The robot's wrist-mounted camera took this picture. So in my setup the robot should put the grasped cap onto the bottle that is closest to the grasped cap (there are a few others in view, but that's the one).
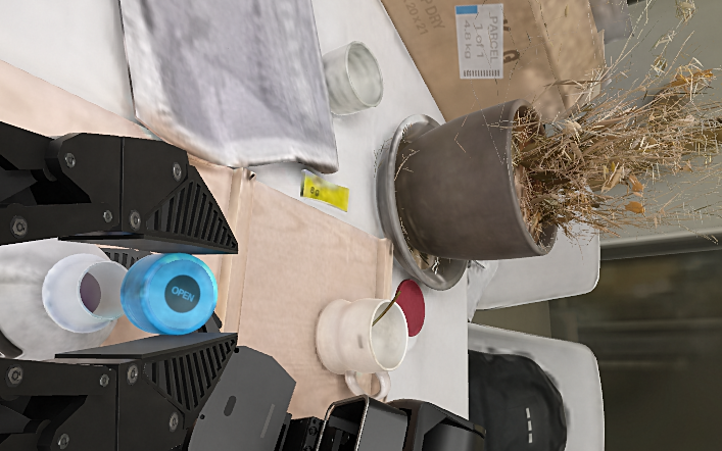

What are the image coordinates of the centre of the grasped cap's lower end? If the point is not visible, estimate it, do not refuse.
(160, 293)

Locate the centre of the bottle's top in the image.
(106, 290)

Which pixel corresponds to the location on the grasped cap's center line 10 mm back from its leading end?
(173, 293)

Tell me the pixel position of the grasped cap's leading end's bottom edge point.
(164, 333)

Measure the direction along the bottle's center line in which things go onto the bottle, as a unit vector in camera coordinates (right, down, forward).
[-0.84, 0.10, 0.53]

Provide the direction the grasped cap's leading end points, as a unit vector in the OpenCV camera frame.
[-0.76, 0.03, 0.65]

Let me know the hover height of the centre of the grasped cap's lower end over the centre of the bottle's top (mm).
27

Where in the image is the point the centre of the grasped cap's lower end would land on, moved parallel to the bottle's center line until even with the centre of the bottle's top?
(121, 297)

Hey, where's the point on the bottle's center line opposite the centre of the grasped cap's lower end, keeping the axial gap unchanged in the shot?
(146, 285)

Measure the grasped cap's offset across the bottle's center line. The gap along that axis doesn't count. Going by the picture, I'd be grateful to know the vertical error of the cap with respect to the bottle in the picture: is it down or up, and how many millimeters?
Down, 4 mm

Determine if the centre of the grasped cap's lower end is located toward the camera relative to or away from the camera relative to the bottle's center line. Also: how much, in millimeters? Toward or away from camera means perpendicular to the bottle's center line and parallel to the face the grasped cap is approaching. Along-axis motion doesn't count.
6 mm away

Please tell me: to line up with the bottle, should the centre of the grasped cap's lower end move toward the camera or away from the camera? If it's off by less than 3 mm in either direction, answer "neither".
Toward

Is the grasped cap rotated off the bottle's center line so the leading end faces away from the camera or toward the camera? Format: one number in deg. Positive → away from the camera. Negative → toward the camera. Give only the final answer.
9

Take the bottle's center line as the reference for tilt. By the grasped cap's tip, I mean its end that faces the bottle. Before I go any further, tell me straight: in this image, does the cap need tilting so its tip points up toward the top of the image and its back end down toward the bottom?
No

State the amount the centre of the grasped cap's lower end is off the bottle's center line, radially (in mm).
7
